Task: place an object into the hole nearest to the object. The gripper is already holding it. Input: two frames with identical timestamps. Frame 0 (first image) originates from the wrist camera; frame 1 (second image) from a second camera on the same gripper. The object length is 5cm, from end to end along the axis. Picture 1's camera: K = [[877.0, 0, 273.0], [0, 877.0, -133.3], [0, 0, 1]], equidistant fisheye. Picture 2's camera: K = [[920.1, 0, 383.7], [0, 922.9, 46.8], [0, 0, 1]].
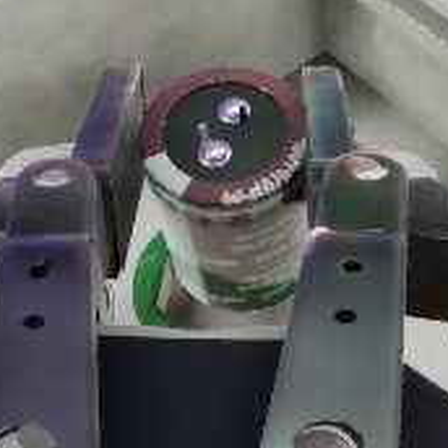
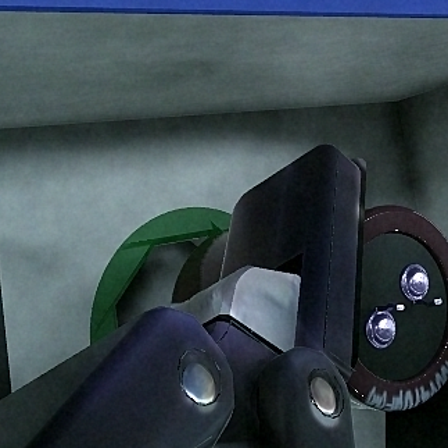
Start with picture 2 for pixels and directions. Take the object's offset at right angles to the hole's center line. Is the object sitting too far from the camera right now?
Yes

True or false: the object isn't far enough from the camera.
False

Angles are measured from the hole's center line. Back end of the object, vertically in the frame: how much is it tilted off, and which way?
2°, down

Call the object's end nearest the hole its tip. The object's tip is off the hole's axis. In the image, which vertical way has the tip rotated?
Up

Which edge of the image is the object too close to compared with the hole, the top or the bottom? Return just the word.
top

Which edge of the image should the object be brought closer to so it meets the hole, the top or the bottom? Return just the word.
bottom
